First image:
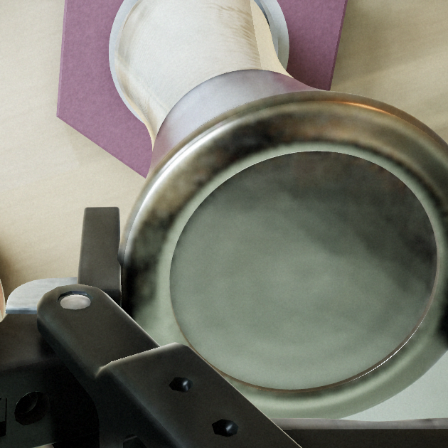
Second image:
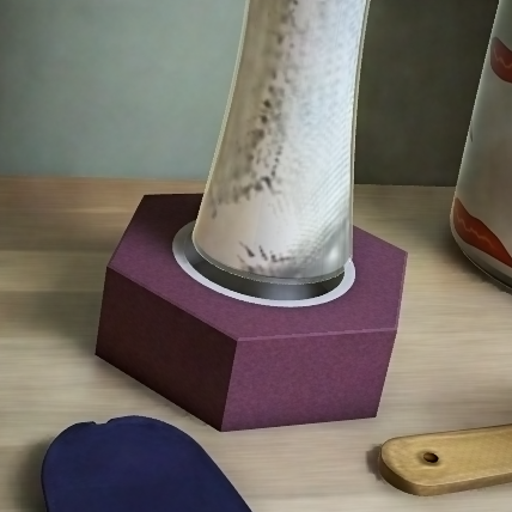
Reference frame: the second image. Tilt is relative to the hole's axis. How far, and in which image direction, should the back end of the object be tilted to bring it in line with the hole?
2° to the right

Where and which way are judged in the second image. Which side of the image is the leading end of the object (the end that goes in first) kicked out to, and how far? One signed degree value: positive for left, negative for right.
-2°

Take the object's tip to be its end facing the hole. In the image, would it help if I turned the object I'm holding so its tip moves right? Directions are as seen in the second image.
No

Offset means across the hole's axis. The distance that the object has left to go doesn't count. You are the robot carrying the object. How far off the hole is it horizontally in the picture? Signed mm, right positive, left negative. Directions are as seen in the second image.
+2 mm

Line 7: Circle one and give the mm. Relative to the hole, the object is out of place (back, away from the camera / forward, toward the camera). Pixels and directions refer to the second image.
Back, away from the camera, 1 mm

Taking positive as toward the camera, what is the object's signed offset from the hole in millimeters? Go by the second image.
-1 mm

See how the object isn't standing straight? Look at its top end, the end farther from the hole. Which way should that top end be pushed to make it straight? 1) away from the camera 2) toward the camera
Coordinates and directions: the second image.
2

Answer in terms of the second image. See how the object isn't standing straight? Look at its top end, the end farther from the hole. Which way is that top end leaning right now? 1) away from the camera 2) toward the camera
1
